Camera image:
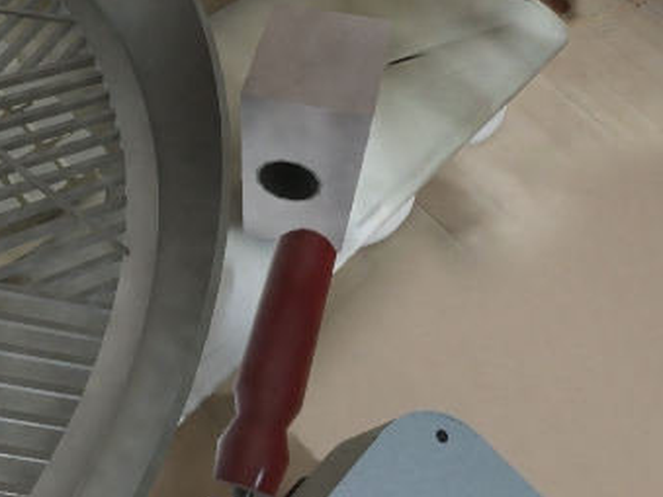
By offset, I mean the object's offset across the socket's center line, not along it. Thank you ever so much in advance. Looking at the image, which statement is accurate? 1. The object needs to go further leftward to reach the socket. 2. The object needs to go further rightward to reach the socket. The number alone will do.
1
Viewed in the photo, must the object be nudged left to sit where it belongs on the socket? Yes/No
Yes
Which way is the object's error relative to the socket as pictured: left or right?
Right
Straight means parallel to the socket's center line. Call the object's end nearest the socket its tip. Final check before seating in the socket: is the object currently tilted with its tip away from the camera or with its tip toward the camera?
It is tilted with its tip 2° toward the camera.
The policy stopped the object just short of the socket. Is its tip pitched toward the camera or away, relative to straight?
Its tip is pitched toward the camera.
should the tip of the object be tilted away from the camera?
yes
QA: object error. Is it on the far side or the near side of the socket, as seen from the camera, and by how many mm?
Far side, 3 mm
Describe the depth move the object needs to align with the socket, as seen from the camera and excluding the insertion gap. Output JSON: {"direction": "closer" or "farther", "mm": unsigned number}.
{"direction": "closer", "mm": 3}
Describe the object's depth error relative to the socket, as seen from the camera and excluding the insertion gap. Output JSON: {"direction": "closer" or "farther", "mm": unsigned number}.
{"direction": "farther", "mm": 3}
